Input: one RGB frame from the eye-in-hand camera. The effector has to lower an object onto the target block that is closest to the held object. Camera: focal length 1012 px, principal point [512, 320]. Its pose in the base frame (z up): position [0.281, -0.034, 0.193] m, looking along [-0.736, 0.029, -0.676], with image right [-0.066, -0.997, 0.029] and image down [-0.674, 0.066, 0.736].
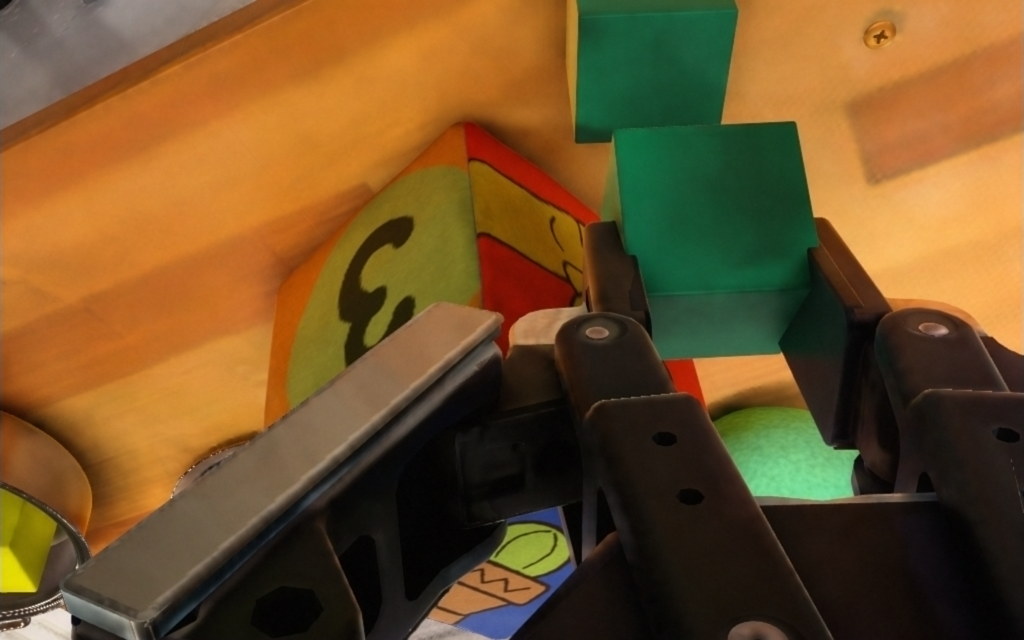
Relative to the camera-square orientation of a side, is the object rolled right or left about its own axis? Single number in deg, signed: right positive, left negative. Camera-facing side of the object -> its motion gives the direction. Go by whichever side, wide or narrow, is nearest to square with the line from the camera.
12

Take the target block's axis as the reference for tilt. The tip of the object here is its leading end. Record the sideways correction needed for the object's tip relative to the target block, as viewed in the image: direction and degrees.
Left, 5°

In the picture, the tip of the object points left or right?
right

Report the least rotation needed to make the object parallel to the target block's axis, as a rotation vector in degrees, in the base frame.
[0, 20, 0]

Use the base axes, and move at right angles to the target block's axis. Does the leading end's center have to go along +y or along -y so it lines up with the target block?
+y

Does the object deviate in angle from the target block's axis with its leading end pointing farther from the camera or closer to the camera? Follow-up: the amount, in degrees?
20 degrees closer

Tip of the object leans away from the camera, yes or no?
No

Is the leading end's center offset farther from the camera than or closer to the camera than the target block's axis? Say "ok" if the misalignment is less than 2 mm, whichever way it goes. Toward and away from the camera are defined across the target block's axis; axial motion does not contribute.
ok

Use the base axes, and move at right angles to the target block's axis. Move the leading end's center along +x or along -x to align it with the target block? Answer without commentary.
-x

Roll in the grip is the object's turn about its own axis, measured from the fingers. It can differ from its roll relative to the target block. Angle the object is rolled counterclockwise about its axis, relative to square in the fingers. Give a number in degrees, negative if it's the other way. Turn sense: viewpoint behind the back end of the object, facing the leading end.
-1

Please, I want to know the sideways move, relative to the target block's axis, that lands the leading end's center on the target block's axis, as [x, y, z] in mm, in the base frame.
[-0.9, 3.0, 0.0]

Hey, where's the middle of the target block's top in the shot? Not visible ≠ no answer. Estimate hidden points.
[652, 81]

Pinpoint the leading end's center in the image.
[690, 170]

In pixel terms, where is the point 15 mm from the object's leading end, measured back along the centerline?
[701, 249]

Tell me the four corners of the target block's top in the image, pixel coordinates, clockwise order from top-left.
[577, 15], [740, 8], [720, 140], [574, 146]

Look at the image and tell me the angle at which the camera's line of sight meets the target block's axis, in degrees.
35

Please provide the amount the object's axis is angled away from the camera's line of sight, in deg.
61

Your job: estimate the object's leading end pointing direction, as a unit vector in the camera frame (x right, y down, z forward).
[-0.05, -0.93, 0.38]

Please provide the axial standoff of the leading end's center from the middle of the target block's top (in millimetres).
28.3

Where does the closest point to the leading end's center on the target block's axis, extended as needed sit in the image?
[673, 175]

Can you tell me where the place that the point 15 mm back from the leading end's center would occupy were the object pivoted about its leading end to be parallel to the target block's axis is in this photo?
[704, 229]

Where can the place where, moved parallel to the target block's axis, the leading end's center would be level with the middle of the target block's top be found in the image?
[668, 76]
